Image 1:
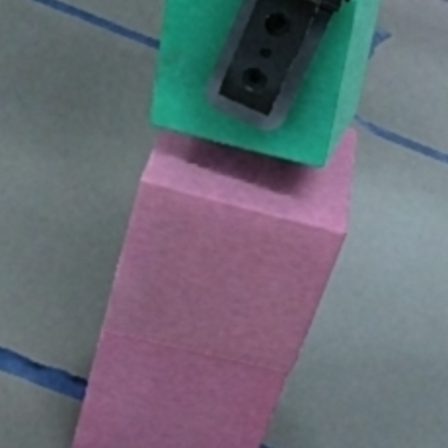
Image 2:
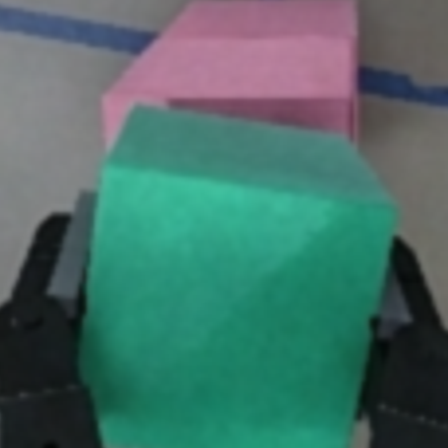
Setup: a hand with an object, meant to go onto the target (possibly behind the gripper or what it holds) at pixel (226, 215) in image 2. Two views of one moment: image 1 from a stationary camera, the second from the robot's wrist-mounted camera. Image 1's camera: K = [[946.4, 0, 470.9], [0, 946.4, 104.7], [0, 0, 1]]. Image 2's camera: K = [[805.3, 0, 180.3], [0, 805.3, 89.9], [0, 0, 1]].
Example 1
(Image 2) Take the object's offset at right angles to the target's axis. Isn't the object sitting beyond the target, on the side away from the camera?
No

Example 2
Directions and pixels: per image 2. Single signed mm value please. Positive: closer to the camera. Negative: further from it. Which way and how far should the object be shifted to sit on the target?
-2.9

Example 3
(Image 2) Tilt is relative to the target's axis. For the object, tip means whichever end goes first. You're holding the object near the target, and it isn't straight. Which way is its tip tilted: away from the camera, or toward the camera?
away

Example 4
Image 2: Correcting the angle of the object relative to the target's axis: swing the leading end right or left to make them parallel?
right

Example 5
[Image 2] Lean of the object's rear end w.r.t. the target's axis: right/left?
right

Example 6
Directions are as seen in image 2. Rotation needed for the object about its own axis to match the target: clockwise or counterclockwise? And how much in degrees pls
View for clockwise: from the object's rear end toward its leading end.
counterclockwise, 11°

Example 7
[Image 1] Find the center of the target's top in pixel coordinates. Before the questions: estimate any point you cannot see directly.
(260,151)

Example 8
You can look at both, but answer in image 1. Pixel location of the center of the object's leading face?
(260,118)

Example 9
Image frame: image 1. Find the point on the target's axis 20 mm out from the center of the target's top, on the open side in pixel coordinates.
(277,97)

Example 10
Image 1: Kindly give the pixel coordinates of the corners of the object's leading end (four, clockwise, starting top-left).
(147,125), (207,75), (356,112), (323,169)

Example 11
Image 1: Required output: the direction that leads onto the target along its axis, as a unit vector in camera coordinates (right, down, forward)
[-0.36, 0.82, 0.45]

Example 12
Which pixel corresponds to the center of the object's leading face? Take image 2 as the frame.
(221,225)

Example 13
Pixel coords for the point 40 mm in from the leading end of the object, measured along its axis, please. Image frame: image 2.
(225,304)

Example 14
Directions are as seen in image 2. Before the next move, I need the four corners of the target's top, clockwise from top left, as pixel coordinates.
(100,95), (352,98), (349,331), (118,316)

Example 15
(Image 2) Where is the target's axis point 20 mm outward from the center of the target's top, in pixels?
(214,257)

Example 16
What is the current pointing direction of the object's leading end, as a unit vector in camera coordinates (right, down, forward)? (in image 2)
[0.04, -0.18, 0.98]

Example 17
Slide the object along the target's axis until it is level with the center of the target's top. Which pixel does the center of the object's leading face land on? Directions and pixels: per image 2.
(228,204)

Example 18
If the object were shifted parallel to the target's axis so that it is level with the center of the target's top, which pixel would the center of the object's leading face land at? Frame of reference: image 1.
(251,147)

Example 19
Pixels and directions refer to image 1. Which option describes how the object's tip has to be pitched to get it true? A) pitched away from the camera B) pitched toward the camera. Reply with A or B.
A
